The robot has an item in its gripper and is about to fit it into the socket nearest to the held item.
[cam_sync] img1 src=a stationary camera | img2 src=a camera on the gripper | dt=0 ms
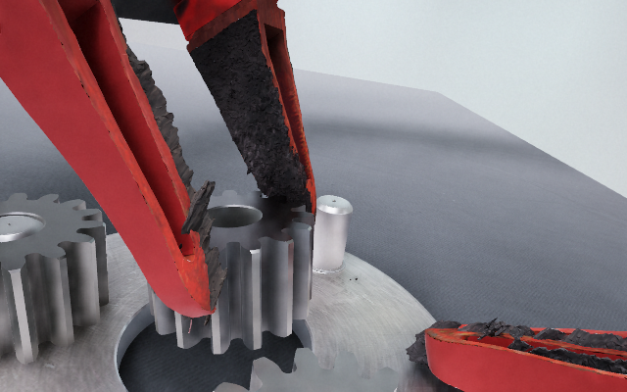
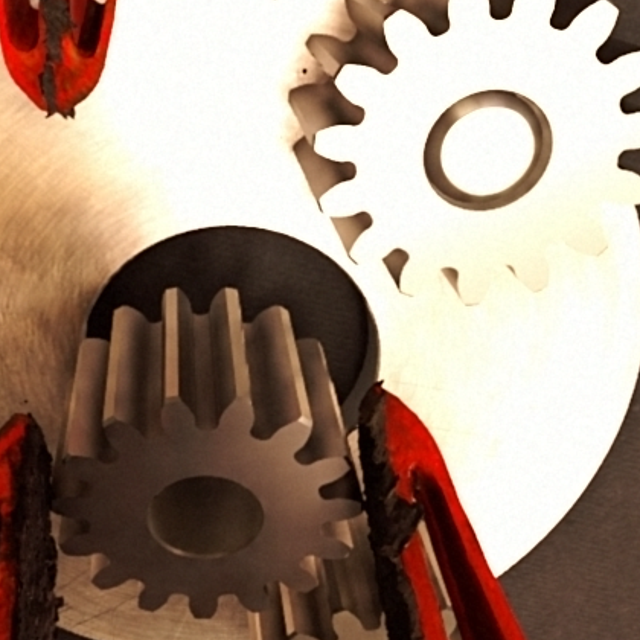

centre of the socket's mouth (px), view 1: [220, 337]
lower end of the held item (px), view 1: [234, 301]
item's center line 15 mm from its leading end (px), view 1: [232, 251]
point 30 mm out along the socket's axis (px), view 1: [227, 241]
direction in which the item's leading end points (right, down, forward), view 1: [-0.03, 0.95, 0.32]
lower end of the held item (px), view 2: [199, 394]
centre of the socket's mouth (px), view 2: [228, 364]
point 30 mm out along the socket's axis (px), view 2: [240, 478]
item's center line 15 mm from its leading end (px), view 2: [202, 462]
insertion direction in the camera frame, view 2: [0.04, -0.36, 0.93]
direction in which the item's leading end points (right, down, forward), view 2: [0.03, -0.48, 0.88]
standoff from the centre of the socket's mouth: 8.9 mm
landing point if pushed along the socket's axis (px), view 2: [198, 366]
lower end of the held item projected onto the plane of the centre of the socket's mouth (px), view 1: [231, 326]

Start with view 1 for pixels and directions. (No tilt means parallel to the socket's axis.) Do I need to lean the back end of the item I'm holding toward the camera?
Yes.

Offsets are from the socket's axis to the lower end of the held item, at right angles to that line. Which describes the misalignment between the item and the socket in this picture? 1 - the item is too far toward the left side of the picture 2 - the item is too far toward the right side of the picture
2

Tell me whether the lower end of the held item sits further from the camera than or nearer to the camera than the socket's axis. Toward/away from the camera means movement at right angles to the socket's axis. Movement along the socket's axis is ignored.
further

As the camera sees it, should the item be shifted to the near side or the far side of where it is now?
the near side

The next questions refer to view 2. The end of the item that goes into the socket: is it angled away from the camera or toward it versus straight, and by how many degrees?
Toward the camera, 7°
